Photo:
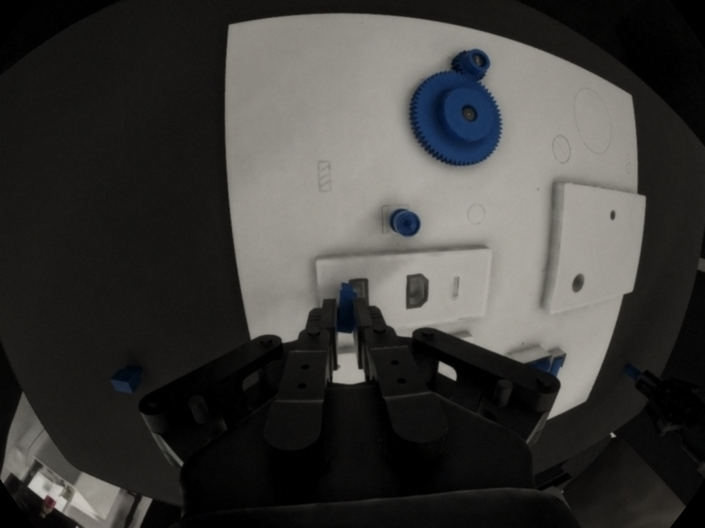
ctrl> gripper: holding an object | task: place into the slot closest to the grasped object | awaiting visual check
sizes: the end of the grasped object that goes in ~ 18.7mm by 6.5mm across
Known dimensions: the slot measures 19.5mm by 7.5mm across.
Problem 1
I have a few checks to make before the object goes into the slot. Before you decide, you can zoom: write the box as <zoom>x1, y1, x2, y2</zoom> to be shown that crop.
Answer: <zoom>280, 240, 380, 340</zoom>
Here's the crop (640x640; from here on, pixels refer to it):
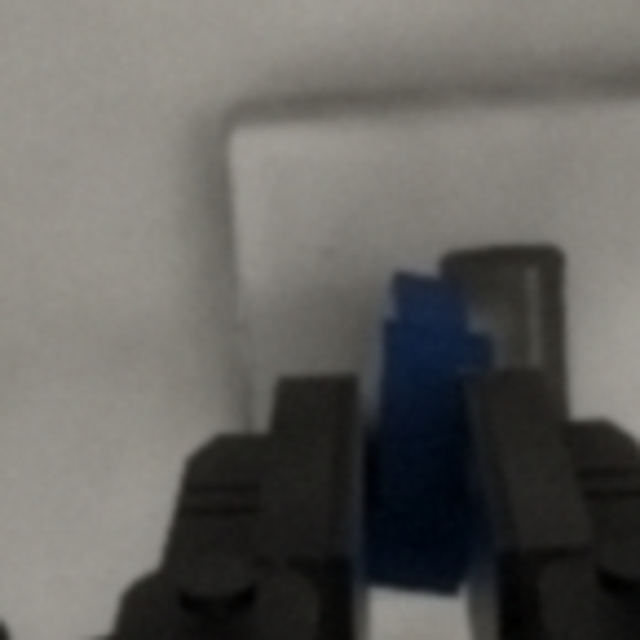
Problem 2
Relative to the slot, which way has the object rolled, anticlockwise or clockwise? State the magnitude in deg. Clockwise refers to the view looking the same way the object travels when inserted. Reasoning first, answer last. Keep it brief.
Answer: Across its leading end, its midline runs from (373, 351) to (442, 361)
Matched to the slot, that would run from (372, 358) to (443, 354)
So it's rolled about 14° clockwise
=> Clockwise, 14°
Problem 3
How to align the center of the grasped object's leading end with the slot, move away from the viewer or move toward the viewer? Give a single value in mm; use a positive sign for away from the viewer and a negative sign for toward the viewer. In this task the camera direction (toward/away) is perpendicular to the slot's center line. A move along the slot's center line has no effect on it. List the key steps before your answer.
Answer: Leading end at (407, 356), slot at (505, 364)
Gap along the axis ≈ 5.0 mm
Pushed straight in, it lands at (403, 337)
Its miss has a component of 52.8 px toward the viewer
Scale that way ≈ 9.65 px/mm
Offset = 52.8 / 9.65 = 5.5 mm
=> 5.5
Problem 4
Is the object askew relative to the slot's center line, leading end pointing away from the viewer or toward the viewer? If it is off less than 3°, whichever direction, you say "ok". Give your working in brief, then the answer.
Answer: If it were straight, the object would be seen about 22° from end-on
It's seen about 37° from end-on
Its rear end leans 37 - 22 = 15° away from the viewer, so its leading end points toward the viewer
=> Toward
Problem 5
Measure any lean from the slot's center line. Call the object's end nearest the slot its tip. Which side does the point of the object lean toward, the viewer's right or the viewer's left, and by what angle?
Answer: The viewer's right, 6°
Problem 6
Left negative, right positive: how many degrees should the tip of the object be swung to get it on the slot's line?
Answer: -6°
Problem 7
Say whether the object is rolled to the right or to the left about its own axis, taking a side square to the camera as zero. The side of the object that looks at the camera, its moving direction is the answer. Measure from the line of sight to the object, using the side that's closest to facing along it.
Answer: Right
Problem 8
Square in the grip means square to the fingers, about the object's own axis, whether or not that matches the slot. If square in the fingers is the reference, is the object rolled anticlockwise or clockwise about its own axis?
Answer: Clockwise
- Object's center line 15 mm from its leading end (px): (413, 460)
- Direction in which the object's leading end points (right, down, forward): [-0.06, -0.50, 0.86]
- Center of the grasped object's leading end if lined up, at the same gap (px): (512, 384)
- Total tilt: 15°
